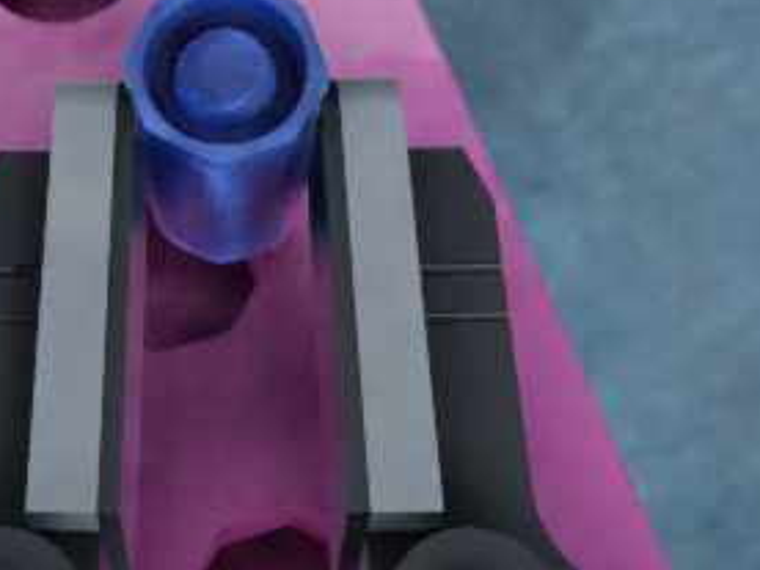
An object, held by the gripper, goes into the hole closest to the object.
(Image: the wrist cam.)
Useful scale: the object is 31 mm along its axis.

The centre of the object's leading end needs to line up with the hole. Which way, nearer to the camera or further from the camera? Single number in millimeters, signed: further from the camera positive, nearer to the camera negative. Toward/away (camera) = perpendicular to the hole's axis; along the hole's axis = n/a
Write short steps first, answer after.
Leading end at (225, 186), hole at (165, 251)
Gap along the axis ≈ 13.2 mm
Pushed straight in, it lands at (224, 224)
Its miss has a component of 26.2 px further from the camera
Scale that way ≈ 9.39 px/mm
Offset = 26.2 / 9.39 = 2.8 mm
=> -2.8
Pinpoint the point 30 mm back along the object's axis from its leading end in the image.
(225, 70)
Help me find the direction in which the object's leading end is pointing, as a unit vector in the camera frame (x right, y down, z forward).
[0.05, 0.41, 0.91]
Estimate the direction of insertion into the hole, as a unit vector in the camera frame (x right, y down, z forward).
[0.03, 0.40, 0.91]
